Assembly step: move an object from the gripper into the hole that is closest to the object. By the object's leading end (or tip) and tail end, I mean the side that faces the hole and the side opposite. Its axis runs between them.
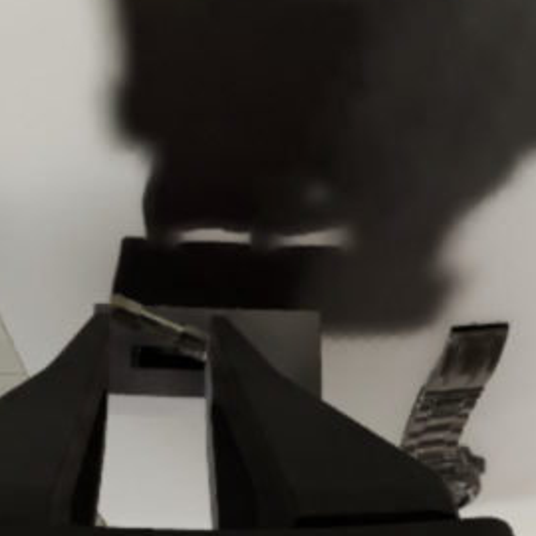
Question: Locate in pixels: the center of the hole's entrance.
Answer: (192, 358)
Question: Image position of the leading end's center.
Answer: (159, 338)
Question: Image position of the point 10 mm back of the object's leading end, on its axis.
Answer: (162, 320)
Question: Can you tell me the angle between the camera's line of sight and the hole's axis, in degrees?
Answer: 13.2°
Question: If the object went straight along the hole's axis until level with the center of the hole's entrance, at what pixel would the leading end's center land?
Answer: (158, 342)
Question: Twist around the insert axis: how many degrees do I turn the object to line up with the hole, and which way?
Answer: 22.7°, counterclockwise
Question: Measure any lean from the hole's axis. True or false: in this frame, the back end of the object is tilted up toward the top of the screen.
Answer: True
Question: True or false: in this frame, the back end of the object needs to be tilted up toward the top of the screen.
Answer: False
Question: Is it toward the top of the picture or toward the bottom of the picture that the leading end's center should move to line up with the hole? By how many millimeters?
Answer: Down, 3.5 mm
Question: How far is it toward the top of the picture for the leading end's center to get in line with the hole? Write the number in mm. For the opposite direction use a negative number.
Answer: -3.5
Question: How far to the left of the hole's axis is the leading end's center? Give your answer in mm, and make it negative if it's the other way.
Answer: 6.8
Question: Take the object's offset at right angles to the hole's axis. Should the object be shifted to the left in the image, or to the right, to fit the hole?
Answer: It should be shifted to the right.
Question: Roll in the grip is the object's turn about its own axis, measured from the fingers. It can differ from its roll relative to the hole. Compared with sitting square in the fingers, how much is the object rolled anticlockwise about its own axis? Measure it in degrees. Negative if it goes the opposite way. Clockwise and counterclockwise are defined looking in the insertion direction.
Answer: -23.1
